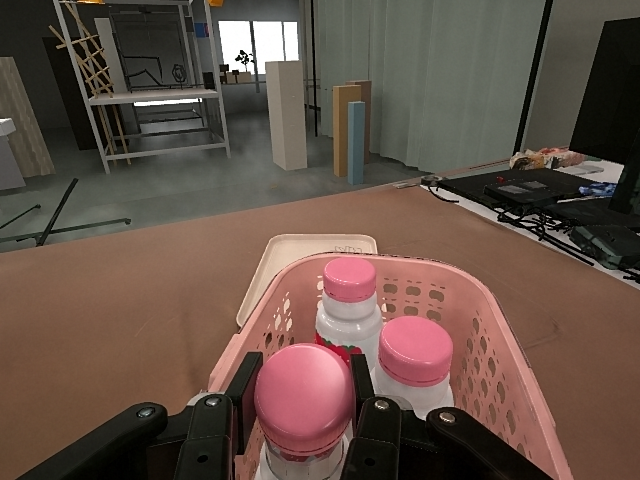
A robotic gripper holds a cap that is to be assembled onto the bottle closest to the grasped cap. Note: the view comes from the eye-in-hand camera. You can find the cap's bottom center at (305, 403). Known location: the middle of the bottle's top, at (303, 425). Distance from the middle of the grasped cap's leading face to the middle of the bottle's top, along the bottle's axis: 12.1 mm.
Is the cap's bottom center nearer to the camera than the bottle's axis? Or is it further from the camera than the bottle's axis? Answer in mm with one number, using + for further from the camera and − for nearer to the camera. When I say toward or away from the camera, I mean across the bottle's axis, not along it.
2
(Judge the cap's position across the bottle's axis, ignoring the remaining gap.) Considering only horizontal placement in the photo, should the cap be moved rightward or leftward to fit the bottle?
It should be moved leftward.
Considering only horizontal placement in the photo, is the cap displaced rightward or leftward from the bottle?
It's displaced rightward.
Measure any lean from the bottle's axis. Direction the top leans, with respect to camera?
Toward the camera.
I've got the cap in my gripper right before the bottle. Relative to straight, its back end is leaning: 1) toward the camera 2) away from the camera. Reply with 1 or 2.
1
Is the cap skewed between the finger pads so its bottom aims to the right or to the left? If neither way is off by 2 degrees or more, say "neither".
neither
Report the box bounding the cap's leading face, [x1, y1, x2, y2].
[257, 360, 352, 455]
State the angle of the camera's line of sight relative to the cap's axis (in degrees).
25 degrees
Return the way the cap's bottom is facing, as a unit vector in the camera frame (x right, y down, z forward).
[0.01, 0.76, 0.65]
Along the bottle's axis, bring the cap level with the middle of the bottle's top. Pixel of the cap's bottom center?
(306, 422)
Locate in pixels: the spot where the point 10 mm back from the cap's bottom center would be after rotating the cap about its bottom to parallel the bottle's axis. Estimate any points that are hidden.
(304, 386)
